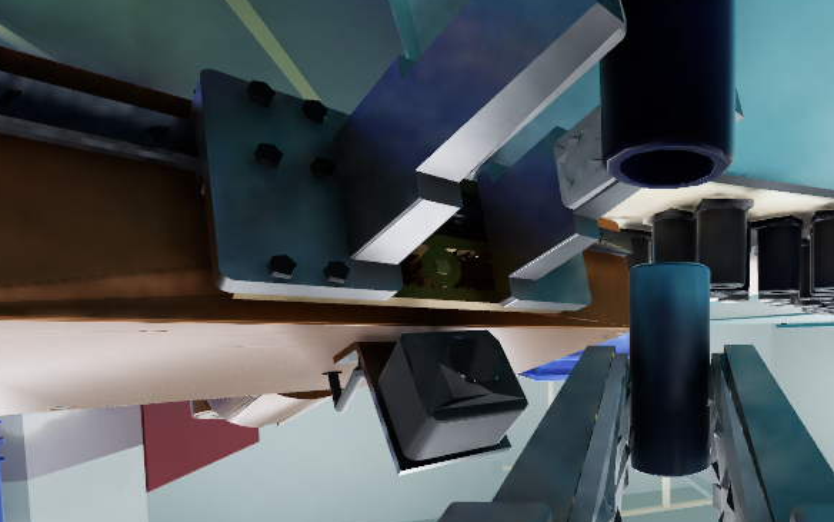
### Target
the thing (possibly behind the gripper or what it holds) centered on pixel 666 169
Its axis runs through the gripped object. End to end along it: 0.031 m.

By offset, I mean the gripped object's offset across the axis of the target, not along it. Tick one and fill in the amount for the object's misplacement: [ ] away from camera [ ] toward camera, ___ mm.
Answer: Away from camera, 3.5 mm
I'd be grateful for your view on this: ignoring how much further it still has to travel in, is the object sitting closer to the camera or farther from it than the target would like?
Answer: farther
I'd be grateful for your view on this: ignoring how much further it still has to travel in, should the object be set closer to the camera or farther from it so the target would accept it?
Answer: closer
